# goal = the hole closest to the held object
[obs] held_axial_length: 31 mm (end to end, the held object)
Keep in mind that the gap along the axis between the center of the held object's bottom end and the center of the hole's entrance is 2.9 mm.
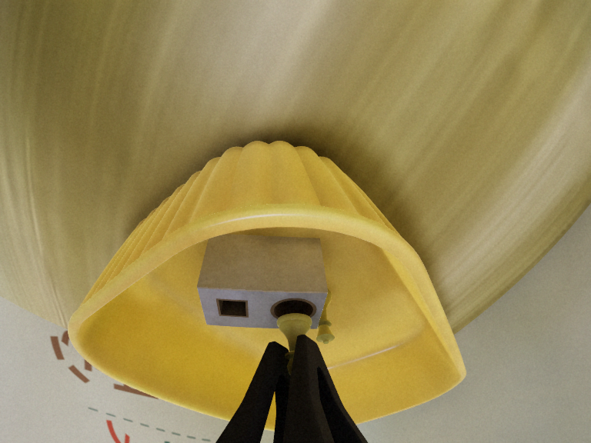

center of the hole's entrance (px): (293, 310)
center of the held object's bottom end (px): (294, 320)
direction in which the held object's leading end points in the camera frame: [-0.05, -0.70, 0.72]
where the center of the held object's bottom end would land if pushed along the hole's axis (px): (294, 315)
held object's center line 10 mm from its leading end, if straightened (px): (295, 338)
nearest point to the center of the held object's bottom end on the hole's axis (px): (293, 315)

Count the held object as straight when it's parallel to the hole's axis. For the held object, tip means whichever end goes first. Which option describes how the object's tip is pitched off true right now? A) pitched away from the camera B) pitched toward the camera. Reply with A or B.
B

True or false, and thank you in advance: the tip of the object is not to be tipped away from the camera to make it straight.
False

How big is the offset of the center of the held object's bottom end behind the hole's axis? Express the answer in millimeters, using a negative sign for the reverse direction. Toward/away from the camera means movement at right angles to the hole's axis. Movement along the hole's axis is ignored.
4.4

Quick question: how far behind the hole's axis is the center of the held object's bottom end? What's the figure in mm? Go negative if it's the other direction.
4.4

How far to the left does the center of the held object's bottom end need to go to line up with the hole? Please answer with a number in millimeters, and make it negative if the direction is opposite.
0.1
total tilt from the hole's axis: 5°
